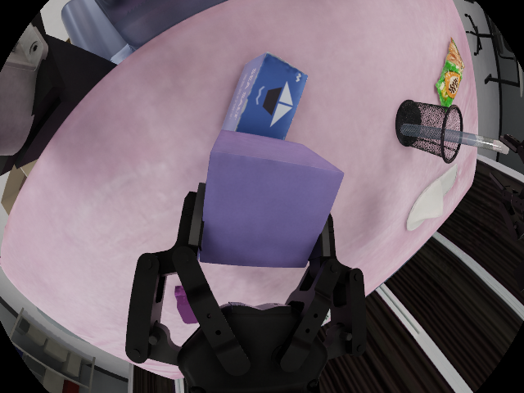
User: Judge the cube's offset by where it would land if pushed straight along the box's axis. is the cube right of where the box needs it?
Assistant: yes

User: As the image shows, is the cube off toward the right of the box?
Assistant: Yes

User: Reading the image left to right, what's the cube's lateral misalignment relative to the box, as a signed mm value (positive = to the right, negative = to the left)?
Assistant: +4 mm

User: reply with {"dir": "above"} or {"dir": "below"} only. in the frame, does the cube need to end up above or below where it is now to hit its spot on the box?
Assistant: {"dir": "above"}

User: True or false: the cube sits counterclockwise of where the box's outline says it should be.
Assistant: True.

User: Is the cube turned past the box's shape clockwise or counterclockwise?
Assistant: counterclockwise

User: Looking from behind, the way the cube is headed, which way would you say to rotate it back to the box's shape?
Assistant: Clockwise.

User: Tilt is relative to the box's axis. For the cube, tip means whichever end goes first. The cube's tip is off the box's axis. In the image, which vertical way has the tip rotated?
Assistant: Up

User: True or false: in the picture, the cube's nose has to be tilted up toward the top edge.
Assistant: False

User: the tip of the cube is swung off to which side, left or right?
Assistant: right

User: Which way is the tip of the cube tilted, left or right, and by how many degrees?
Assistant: Right, 8.2 degrees

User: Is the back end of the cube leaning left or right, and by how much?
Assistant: Left, 8.2°
